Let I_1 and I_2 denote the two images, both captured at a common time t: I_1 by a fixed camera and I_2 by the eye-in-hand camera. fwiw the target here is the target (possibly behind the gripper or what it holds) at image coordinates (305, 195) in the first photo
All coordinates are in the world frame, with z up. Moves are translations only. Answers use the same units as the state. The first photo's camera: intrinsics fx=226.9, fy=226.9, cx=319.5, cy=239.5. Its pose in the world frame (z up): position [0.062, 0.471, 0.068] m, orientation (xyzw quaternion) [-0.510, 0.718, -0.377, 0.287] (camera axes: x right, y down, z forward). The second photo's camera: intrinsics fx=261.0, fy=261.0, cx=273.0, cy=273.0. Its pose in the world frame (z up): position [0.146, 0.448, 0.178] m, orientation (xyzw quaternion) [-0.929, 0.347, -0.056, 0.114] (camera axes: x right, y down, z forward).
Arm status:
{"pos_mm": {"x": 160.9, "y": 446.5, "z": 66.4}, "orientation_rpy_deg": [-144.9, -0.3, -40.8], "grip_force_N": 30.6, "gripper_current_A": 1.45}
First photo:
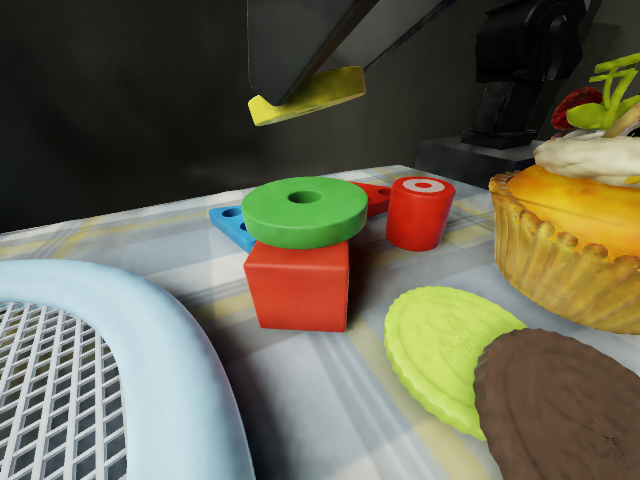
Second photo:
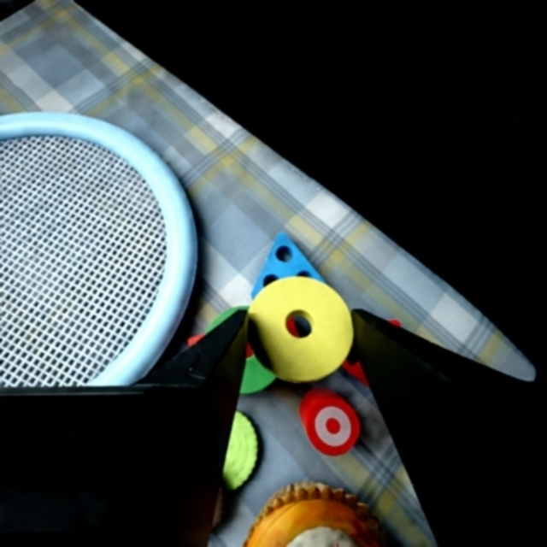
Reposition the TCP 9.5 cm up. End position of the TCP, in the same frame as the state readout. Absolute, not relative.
{"x": 160.9, "y": 446.5, "z": 161.4}
